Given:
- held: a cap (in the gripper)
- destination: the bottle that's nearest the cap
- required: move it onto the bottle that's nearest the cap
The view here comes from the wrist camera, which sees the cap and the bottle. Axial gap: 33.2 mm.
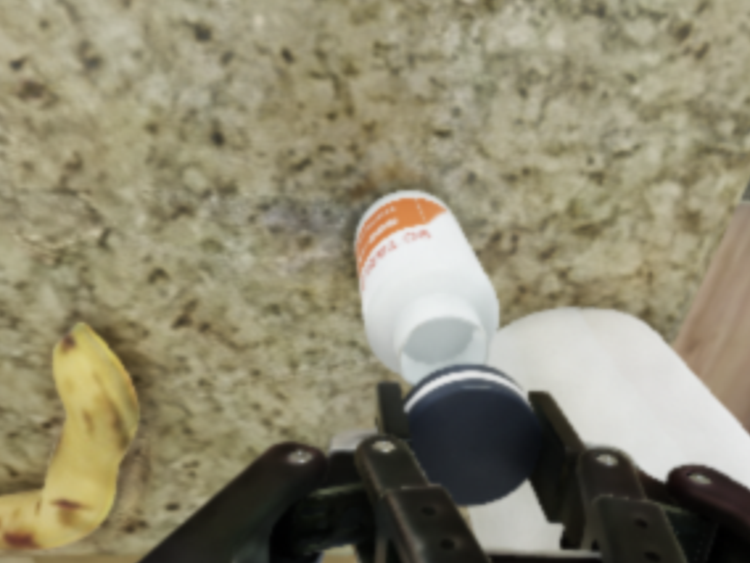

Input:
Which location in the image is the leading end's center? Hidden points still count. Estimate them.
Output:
(463, 423)

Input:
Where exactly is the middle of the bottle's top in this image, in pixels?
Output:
(443, 356)

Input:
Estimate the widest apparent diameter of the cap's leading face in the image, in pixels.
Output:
135 px

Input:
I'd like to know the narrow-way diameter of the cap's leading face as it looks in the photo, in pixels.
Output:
115 px

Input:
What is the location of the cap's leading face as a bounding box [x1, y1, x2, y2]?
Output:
[396, 363, 530, 478]

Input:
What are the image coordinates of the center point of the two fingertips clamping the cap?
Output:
(460, 415)

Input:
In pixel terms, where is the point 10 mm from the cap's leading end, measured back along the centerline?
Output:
(468, 442)

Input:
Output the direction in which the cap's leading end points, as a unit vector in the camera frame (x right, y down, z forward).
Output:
[-0.02, -0.44, 0.90]

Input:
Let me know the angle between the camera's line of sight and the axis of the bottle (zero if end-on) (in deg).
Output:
35°

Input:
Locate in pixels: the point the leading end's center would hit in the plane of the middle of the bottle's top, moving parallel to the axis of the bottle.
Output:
(443, 361)

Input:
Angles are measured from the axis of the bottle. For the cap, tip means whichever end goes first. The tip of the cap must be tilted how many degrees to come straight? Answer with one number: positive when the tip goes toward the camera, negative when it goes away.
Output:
+10°

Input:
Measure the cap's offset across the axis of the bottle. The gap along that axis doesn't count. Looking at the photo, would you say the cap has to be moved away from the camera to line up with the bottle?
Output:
No

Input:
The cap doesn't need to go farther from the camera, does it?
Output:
No, it doesn't.
